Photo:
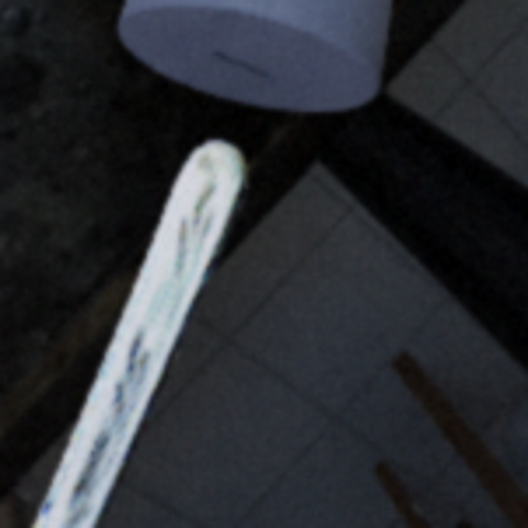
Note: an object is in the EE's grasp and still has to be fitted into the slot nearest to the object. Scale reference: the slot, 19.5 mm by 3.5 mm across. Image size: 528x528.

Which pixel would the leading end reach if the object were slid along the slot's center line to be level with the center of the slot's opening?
[248, 67]
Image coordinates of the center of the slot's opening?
[243, 65]
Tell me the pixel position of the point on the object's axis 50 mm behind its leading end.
[142, 345]
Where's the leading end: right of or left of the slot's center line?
right
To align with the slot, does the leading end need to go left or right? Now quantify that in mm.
left, 1 mm
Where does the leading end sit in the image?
[231, 144]
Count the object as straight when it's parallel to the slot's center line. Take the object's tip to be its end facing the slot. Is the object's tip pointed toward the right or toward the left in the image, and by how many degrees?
Toward the right, 11°
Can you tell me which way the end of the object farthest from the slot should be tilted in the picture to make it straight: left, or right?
Right
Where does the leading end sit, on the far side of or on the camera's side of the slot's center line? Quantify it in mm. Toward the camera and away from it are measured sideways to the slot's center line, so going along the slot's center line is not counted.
Unclear from this view: somewhere between 2 mm to the camera's side and 10 mm to the far side. A closer look or another angle would help.
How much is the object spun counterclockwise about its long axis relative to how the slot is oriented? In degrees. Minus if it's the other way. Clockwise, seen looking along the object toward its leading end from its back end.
-5
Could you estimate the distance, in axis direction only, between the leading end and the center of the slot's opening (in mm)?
21 mm
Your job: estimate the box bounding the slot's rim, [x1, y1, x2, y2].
[211, 51, 274, 78]
